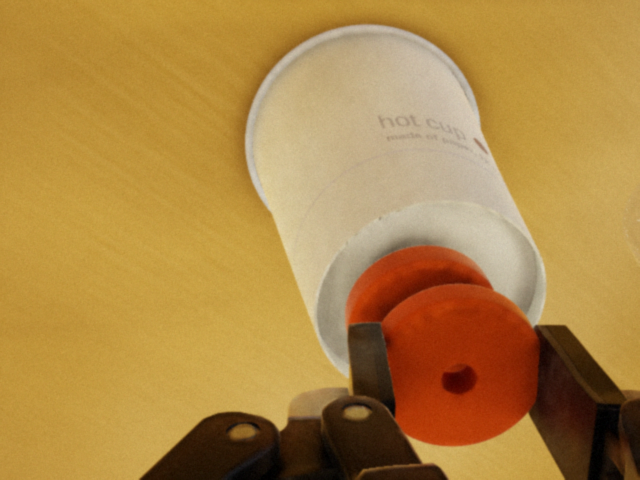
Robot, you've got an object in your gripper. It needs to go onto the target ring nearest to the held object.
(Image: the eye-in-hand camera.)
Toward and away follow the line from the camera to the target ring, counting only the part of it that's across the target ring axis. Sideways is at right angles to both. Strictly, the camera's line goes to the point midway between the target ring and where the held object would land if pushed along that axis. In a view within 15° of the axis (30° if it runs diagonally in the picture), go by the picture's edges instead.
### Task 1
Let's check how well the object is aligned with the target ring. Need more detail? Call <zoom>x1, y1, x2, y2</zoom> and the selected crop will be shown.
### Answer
<zoom>300, 170, 610, 480</zoom>
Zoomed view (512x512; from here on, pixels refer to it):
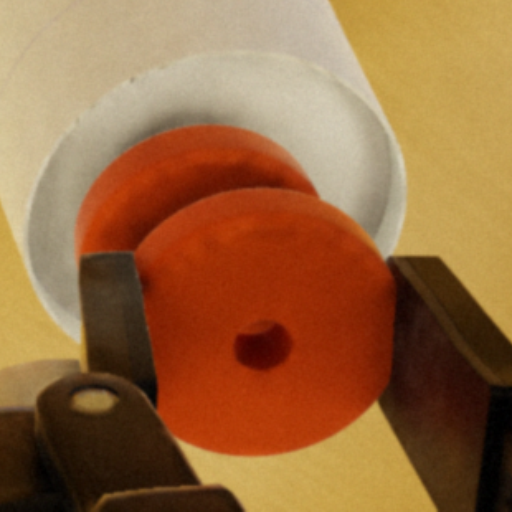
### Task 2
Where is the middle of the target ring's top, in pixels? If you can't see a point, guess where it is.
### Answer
[208, 265]
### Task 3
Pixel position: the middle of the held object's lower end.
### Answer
[250, 305]
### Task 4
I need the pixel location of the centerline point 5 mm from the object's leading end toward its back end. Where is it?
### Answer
[256, 325]
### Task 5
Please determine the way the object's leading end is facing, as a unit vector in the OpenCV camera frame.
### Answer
[-0.01, -0.40, 0.92]
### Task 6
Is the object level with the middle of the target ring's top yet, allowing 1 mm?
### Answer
No
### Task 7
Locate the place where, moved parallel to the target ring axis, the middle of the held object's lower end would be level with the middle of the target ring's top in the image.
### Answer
[228, 254]
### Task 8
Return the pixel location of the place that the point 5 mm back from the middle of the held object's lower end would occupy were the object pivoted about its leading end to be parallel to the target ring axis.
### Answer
[259, 328]
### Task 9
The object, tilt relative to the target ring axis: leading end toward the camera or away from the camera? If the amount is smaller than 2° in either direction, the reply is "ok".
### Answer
Away
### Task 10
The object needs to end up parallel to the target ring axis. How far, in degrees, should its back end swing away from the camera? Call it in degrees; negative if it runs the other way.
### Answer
+7
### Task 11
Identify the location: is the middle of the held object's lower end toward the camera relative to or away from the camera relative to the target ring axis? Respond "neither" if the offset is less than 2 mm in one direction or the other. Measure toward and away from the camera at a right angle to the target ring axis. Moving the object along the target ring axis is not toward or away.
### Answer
neither
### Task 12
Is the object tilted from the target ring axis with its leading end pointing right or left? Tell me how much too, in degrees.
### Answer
Right, 3°
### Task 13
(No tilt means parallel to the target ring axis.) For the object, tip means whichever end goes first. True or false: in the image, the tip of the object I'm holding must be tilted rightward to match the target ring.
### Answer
False
